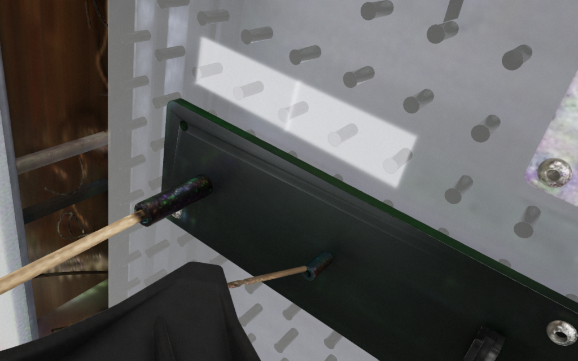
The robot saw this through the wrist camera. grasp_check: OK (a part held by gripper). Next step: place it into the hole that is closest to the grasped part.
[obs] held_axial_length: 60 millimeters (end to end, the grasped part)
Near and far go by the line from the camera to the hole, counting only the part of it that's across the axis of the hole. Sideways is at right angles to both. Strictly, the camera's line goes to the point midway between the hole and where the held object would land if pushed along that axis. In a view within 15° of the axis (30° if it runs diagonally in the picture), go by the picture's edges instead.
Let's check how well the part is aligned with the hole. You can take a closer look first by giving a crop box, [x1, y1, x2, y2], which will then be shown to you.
[220, 240, 320, 340]
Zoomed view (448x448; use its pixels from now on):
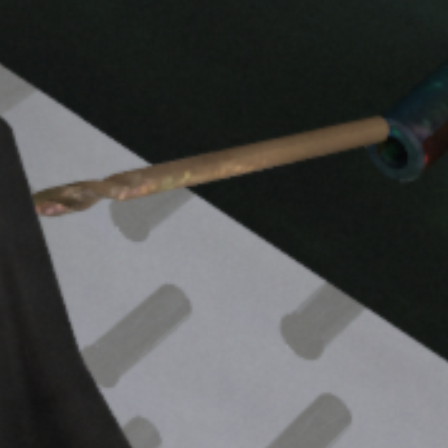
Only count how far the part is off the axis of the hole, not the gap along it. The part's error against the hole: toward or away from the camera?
Toward
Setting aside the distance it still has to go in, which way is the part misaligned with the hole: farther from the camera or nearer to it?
Nearer
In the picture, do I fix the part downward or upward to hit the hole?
Fix it downward in the picture.
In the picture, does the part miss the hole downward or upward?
It misses upward in the picture.
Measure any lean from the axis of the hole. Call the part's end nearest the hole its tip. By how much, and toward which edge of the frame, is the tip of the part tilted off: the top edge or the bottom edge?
19° toward the bottom edge
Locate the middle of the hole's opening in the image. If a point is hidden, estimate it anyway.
(392, 152)
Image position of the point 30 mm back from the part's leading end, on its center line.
(118, 188)
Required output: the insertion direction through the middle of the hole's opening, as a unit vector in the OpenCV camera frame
[0.57, -0.34, 0.75]
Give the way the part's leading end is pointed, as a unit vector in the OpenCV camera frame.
[0.72, -0.04, 0.69]
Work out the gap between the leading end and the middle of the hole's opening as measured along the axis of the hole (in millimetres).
1.8 mm
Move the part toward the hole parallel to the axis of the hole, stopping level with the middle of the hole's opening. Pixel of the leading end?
(392, 119)
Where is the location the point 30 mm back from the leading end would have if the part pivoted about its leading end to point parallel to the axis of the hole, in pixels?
(174, 306)
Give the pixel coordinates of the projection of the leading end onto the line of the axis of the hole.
(381, 161)
